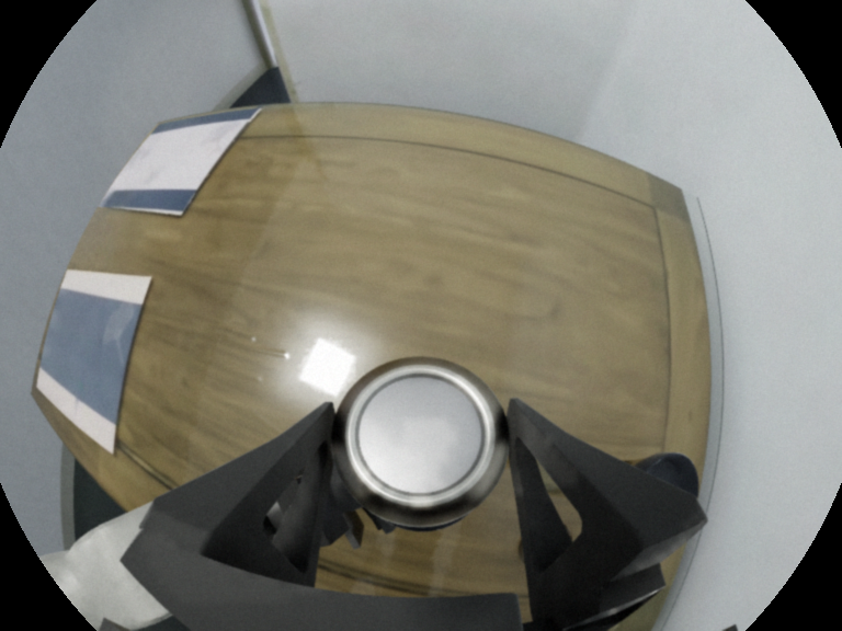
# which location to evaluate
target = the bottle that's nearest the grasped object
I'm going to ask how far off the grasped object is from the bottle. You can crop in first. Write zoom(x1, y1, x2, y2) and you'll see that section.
zoom(290, 271, 650, 631)
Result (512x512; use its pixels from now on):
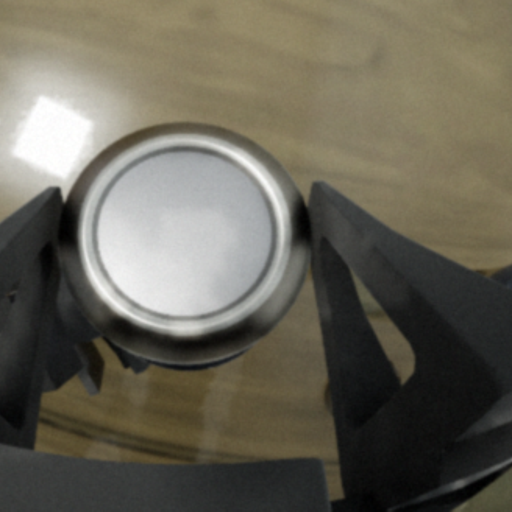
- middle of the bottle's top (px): [187, 285]
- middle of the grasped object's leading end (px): [184, 241]
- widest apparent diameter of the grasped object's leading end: 246 px
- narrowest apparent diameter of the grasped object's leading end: 232 px
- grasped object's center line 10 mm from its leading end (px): [184, 232]
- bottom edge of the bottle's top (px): [187, 372]
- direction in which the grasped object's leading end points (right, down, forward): [0.00, 0.58, 0.82]
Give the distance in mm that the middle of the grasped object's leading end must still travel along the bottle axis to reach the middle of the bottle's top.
Unclear from nearly end-on: about 17 to 33 mm. A side view would settle it.
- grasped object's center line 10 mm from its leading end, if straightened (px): [184, 243]
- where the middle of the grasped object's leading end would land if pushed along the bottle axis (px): [185, 235]
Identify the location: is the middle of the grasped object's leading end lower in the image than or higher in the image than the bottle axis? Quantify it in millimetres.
higher, 16.3 mm
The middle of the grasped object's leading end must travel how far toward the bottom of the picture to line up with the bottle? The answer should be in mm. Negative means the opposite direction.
+16.3
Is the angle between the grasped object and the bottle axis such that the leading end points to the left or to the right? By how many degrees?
0 degrees
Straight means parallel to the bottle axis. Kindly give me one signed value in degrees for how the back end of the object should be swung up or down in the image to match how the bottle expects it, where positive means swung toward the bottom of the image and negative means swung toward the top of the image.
+17°
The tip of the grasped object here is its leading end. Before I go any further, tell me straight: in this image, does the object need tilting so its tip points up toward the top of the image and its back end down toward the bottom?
Yes
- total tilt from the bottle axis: 17 degrees
